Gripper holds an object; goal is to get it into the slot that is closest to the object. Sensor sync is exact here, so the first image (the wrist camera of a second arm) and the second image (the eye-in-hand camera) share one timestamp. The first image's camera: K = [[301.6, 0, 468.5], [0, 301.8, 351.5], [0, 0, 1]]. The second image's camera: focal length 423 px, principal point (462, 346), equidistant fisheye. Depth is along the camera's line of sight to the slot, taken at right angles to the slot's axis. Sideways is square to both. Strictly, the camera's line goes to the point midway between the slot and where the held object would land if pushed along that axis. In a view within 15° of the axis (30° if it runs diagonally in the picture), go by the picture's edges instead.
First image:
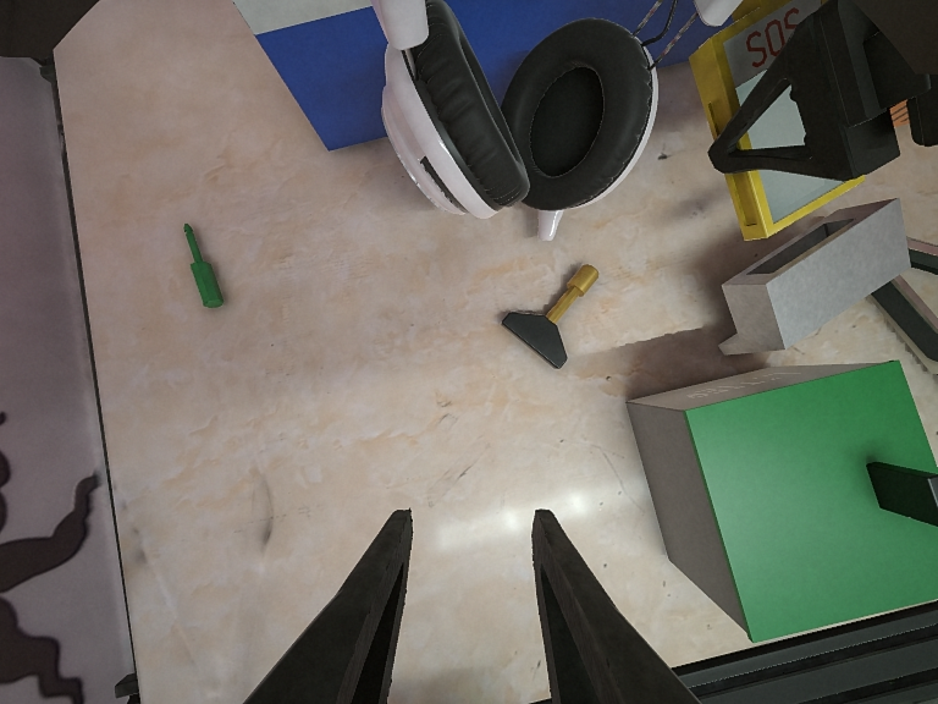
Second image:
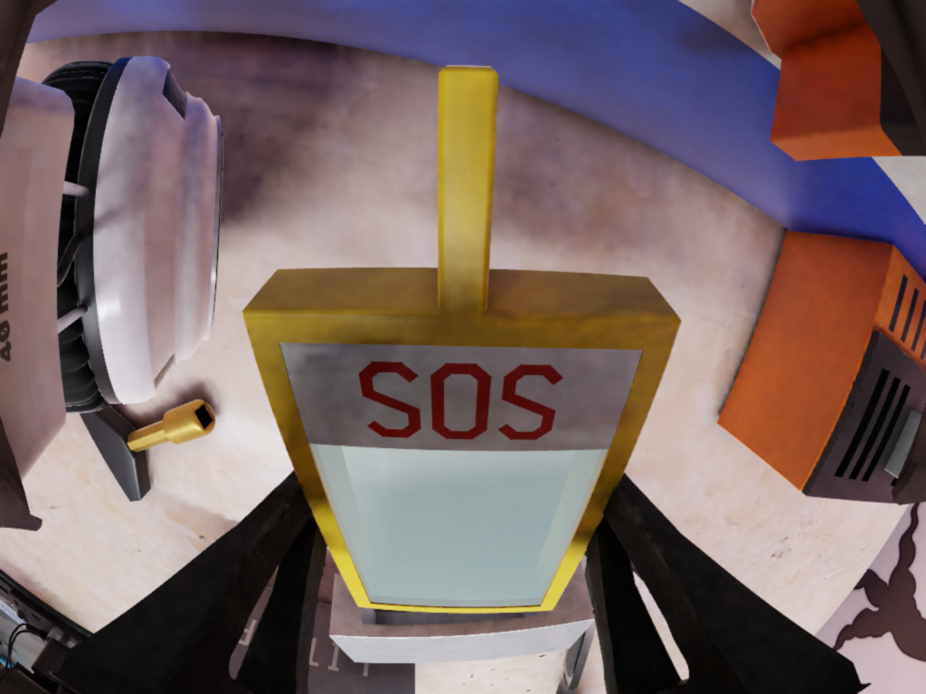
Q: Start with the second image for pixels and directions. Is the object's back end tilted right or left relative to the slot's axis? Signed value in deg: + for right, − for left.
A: 1

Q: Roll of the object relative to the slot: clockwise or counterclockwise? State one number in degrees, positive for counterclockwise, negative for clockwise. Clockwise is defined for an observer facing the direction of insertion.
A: -4

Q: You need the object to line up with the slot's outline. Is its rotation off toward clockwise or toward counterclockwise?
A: It's off toward clockwise.

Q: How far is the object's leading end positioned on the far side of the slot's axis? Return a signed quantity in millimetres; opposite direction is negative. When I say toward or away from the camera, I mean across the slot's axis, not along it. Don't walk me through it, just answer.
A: -4

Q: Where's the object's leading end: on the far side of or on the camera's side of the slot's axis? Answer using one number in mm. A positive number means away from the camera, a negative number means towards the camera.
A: -4

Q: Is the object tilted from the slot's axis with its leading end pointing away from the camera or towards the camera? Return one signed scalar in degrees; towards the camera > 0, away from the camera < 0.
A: 1

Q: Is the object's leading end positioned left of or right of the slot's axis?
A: Right
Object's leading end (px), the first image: (802, 212)
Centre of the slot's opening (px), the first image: (799, 247)
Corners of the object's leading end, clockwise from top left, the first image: (743, 241), (834, 188), (866, 180), (767, 238)
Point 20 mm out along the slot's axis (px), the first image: (792, 220)
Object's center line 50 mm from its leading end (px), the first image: (783, 136)
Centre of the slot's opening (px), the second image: (449, 604)
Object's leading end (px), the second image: (455, 593)
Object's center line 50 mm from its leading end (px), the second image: (457, 525)
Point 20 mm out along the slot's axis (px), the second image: (448, 587)
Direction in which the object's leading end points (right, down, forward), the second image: [-0.02, 0.82, 0.57]
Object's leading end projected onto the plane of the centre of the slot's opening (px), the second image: (455, 613)
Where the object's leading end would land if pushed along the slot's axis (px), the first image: (810, 244)

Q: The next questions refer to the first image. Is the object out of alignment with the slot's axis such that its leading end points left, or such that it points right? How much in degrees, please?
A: 0°

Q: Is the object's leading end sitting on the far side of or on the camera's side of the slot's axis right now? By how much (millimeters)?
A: 0 mm
